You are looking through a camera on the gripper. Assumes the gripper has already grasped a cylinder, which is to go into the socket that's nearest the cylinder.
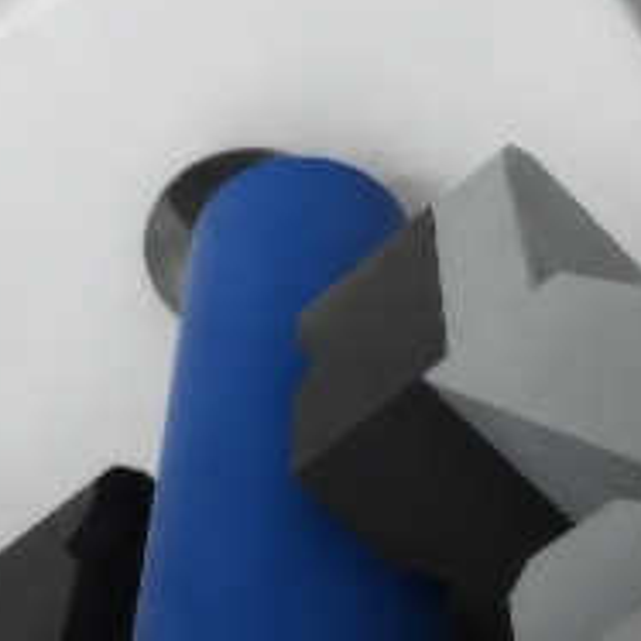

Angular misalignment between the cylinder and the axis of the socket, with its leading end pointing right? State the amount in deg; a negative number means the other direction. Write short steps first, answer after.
Leading end at (303, 254)
30 mm back along its center line: (299, 532)
If it were straight, that would be at (294, 530)
The difference has a component of 4.5 px right
At about 18.87 px/mm, that's 4.5 / 18.87 = 0.2 mm
Its rear end leans asin(0.2 / 30) = 0° that way
Answer: 0
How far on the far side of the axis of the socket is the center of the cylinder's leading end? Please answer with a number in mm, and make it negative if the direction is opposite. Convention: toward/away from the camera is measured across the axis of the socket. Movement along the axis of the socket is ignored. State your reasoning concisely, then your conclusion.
Leading end at (303, 254), socket at (257, 251)
Gap along the axis ≈ 6.3 mm
Pushed straight in, it lands at (304, 212)
Its miss has a component of 41.8 px to the near side
Scale that way ≈ 11.94 px/mm
Offset = 41.8 / 11.94 = 3.5 mm
Answer: -3.5
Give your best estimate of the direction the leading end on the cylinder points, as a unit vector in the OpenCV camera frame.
[0.04, -0.36, 0.93]
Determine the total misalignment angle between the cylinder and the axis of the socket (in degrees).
0
